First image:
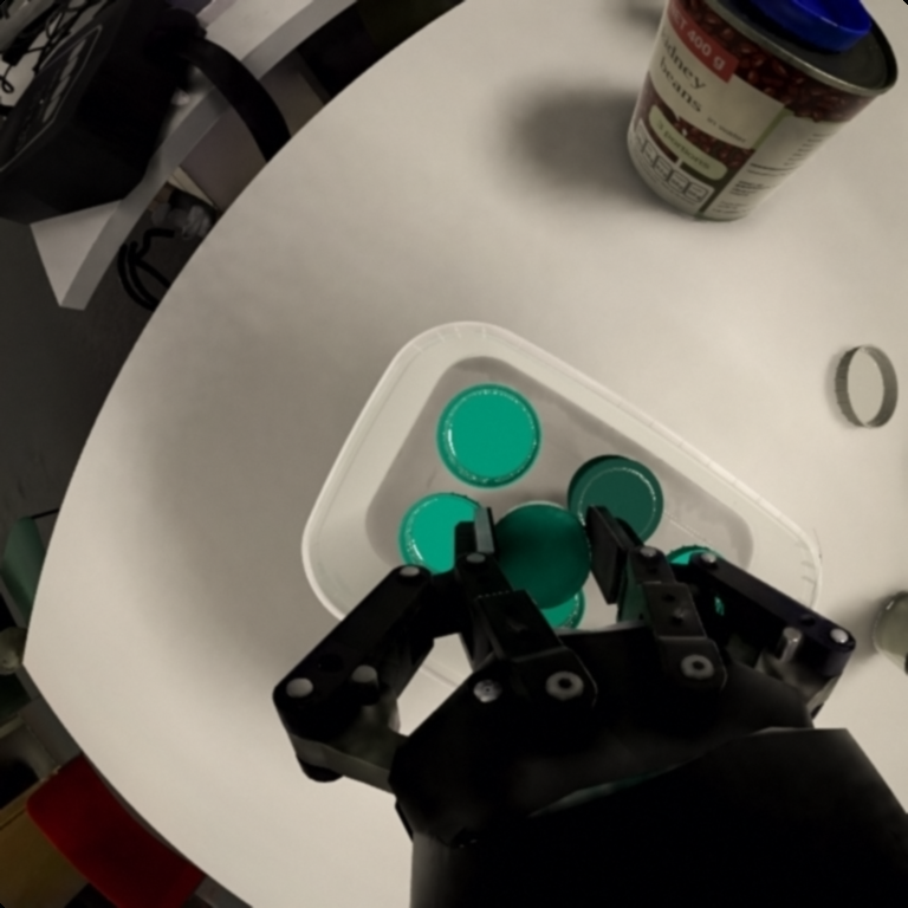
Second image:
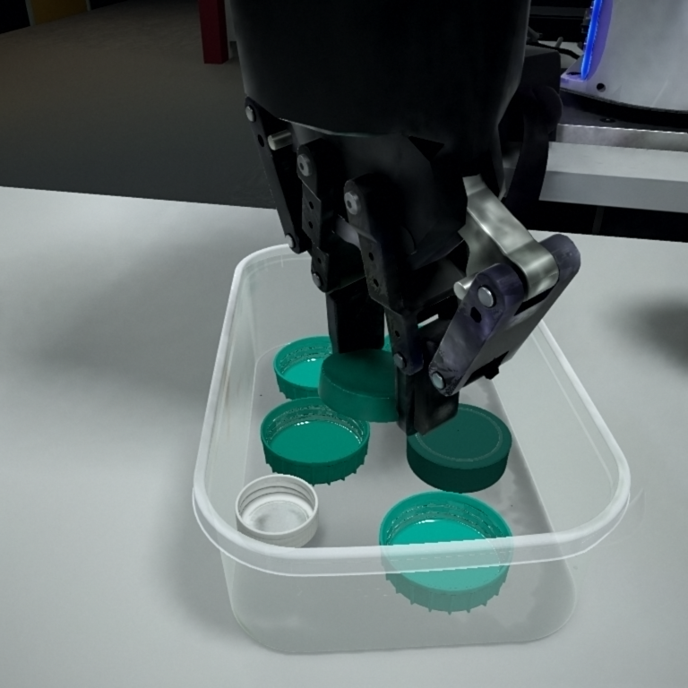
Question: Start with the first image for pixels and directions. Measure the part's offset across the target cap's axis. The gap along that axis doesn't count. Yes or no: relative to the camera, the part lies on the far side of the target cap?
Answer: No
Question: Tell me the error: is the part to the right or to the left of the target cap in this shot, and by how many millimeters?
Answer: To the right, 1.0 millimeters
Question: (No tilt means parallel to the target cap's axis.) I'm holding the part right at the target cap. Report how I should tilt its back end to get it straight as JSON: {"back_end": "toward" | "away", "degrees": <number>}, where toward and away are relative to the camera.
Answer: {"back_end": "away", "degrees": 8}
